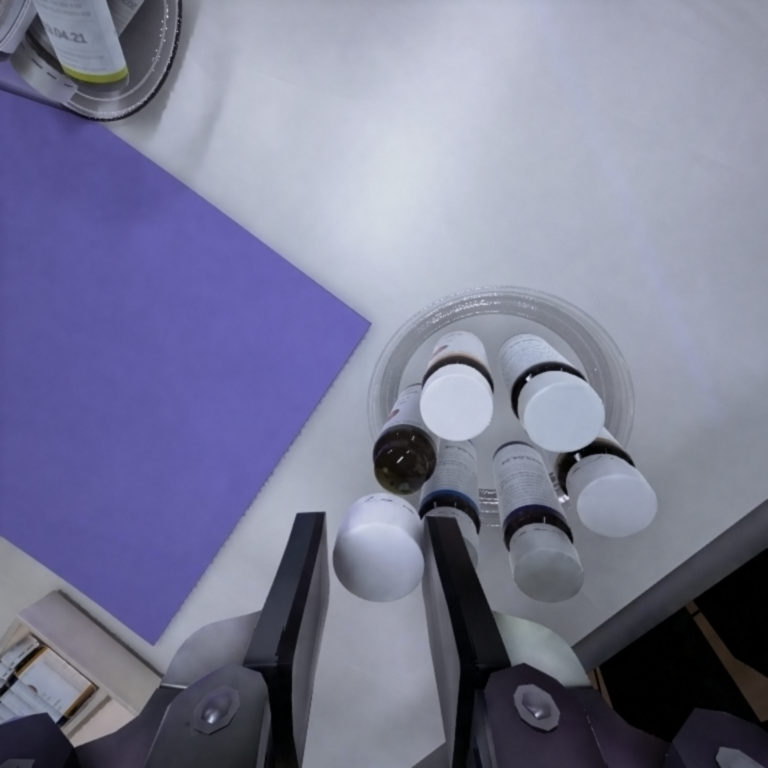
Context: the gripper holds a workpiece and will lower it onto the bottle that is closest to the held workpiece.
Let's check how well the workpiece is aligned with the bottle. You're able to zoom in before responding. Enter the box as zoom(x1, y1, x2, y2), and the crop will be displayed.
zoom(250, 380, 480, 610)
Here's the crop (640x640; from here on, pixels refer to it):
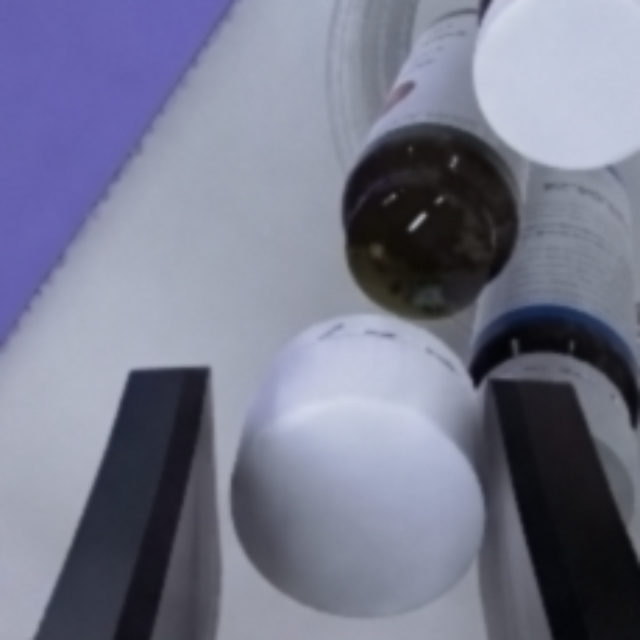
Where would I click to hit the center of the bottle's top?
(416, 256)
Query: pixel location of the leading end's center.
(368, 411)
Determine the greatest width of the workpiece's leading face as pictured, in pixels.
219 px
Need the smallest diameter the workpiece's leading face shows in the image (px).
189 px
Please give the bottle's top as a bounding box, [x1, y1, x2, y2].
[345, 189, 490, 320]
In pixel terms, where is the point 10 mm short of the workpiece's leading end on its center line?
(360, 485)
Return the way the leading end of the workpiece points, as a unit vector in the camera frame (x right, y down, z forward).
[0.07, -0.25, 0.97]
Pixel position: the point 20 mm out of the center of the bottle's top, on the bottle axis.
(385, 354)
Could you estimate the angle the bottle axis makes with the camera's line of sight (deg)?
32 degrees
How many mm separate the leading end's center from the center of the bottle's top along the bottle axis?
31 mm
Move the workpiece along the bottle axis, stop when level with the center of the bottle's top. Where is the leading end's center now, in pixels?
(421, 243)
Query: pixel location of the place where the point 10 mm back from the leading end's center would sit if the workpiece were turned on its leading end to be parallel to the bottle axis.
(344, 488)
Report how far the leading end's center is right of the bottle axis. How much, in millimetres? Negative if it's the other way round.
0
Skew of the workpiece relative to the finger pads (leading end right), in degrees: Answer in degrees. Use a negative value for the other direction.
5
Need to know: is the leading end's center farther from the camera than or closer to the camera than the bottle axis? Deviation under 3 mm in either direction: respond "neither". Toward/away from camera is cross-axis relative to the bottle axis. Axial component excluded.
neither
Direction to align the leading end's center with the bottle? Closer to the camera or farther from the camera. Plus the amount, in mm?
Farther, 2 mm
